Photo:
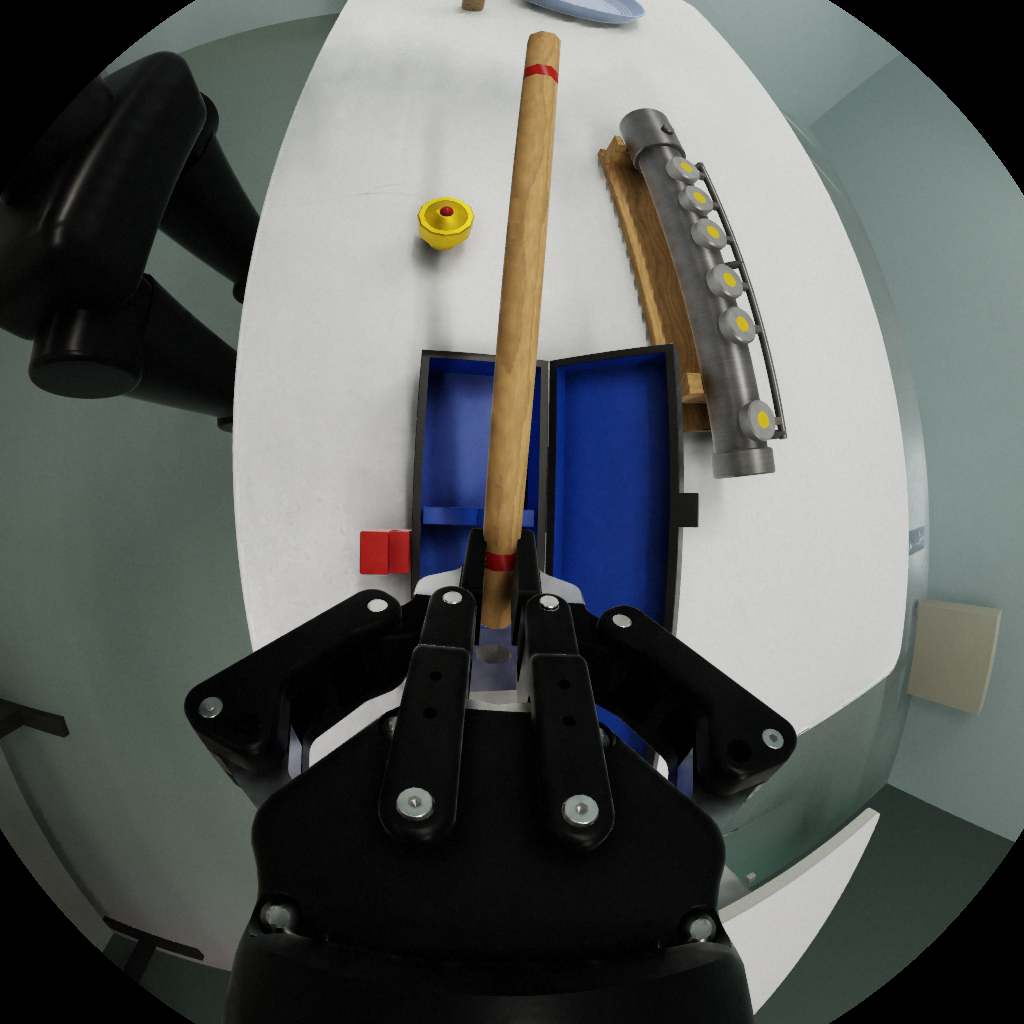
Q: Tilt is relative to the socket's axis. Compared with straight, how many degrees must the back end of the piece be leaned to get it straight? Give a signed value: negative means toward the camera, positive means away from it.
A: +4°
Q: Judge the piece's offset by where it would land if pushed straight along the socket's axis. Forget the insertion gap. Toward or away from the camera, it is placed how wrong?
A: Too far away from the camera
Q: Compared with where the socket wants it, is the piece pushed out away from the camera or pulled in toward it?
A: Pushed out
